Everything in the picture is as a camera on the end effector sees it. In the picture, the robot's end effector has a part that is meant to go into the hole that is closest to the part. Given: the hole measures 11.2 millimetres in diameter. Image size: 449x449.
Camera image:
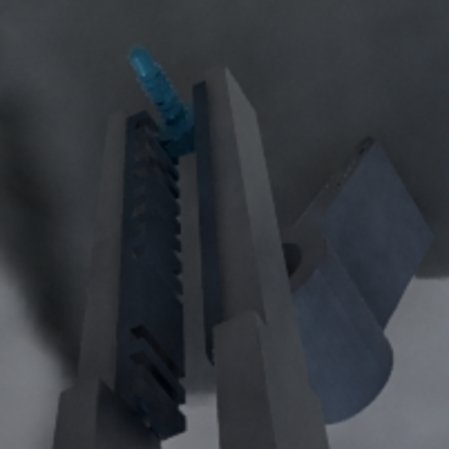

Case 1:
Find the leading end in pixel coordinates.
x=192, y=142
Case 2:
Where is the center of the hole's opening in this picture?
x=274, y=266
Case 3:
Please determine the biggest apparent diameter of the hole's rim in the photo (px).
65
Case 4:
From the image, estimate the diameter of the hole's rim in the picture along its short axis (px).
35
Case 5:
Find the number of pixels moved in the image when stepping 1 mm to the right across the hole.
5.9
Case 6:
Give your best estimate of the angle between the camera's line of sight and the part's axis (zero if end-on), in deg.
66
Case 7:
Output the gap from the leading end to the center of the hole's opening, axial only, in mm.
25
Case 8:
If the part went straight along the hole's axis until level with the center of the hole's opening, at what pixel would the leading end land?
x=263, y=254
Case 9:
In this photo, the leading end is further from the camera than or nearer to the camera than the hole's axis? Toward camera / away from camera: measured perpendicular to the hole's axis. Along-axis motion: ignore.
further
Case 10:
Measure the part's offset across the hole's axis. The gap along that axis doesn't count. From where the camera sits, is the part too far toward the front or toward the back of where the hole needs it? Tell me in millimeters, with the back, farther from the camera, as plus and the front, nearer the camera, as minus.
+5 mm
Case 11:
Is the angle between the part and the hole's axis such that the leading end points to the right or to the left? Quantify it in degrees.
0°
